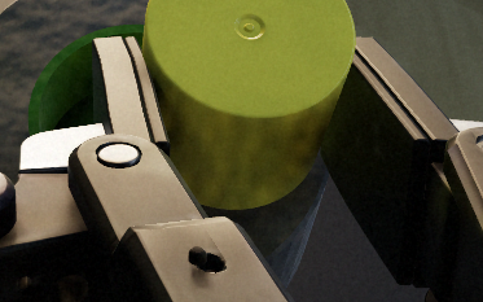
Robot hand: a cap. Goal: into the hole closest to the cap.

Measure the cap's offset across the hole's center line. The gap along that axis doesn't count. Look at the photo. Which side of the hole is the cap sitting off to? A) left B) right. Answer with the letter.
B

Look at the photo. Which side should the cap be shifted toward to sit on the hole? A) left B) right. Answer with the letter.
A

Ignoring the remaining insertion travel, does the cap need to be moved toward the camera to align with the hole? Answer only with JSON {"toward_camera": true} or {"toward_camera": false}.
{"toward_camera": false}

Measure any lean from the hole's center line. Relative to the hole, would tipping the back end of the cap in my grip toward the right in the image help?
No

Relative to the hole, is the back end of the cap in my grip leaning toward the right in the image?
Yes

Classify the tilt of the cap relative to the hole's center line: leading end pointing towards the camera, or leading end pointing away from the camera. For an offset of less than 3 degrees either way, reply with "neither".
neither

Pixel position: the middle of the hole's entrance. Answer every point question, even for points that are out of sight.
(136, 114)

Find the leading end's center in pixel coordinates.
(226, 125)

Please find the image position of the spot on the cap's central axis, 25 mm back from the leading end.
(246, 41)

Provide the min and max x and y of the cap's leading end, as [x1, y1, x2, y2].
[134, 47, 319, 210]

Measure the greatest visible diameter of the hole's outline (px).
197 px

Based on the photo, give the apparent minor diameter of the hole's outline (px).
170 px

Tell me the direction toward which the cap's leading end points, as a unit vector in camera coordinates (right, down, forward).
[0.02, 0.57, 0.82]

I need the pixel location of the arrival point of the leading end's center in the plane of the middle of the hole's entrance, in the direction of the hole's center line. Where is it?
(224, 140)

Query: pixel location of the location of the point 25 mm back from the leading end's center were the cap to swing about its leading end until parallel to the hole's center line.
(239, 39)
